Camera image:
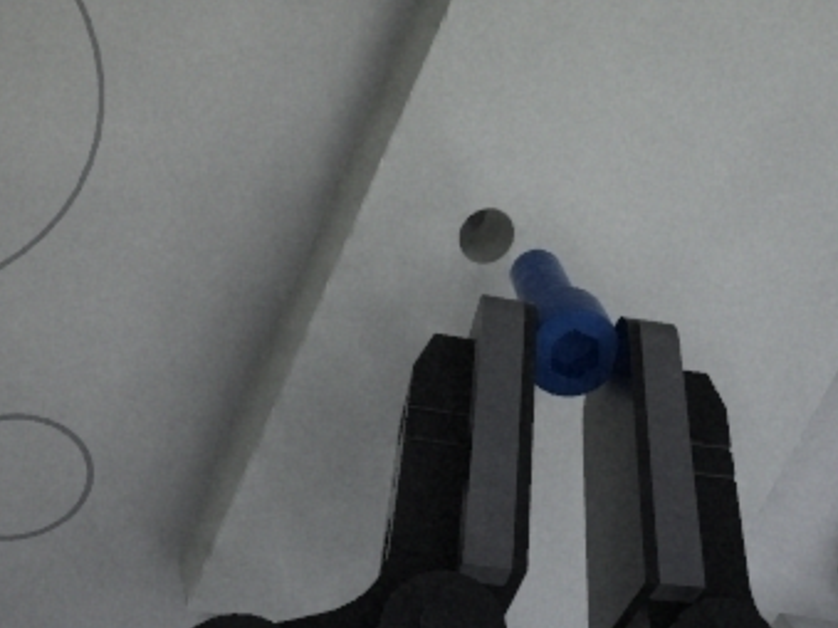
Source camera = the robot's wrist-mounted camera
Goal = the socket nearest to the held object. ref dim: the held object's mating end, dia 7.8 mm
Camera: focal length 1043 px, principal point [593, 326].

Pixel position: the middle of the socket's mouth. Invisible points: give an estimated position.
[487, 236]
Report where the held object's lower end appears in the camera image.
[535, 272]
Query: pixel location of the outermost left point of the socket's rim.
[460, 241]
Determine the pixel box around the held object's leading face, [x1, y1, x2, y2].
[509, 248, 561, 296]
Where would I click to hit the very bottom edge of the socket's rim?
[488, 263]
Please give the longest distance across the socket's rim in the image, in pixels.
57 px
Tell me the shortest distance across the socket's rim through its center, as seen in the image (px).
50 px
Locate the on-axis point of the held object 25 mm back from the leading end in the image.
[571, 349]
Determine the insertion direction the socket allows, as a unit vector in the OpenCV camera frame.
[-0.43, -0.40, 0.81]
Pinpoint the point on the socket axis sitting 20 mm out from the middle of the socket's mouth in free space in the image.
[536, 284]
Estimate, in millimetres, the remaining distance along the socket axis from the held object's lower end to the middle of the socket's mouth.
13 mm
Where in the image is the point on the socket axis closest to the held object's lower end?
[517, 265]
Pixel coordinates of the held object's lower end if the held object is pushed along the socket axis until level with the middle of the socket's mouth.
[504, 243]
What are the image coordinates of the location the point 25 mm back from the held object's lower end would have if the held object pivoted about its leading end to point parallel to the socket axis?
[610, 343]
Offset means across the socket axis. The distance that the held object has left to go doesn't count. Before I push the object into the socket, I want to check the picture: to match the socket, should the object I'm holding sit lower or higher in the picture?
higher
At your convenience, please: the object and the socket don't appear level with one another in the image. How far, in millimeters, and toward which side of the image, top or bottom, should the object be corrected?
Toward the top, 2 mm
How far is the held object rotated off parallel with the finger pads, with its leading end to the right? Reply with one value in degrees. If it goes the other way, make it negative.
-5.5
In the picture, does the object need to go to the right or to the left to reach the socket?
It needs to go to the left.
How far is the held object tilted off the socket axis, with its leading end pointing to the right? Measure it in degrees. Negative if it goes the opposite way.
12.2
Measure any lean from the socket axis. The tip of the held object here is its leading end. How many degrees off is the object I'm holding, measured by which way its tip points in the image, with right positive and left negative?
12.2°
